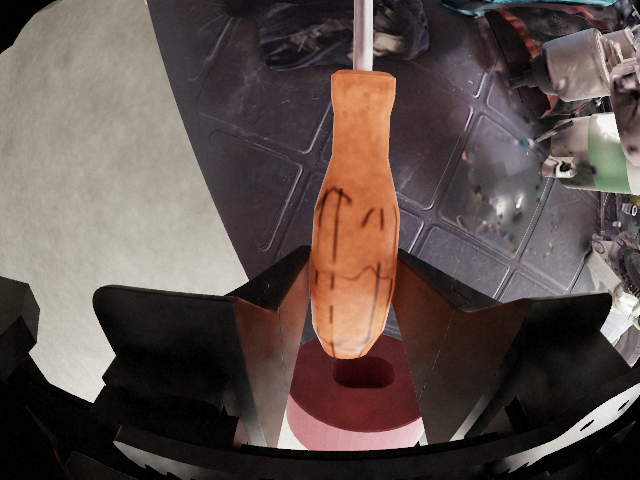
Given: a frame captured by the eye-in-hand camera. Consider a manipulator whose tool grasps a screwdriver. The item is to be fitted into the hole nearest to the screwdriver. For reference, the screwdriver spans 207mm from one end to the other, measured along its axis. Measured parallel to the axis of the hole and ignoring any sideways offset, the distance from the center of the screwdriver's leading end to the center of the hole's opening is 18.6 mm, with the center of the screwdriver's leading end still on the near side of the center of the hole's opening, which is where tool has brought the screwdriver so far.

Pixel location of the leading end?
[345, 350]
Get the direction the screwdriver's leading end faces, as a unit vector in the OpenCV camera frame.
[-0.01, 0.91, 0.42]
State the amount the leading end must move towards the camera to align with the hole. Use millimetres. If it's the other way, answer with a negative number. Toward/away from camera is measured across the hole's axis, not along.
-9.1
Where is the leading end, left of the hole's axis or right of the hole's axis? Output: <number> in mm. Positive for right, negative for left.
-9.7
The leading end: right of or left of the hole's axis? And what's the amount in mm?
Left, 9.7 mm
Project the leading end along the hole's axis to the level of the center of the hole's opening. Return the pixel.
[342, 381]
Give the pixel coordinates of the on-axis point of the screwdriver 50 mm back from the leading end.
[354, 250]
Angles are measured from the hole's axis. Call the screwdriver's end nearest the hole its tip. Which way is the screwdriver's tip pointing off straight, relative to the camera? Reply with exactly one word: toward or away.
away
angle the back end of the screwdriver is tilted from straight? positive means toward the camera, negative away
+10°
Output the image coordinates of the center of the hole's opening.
[363, 371]
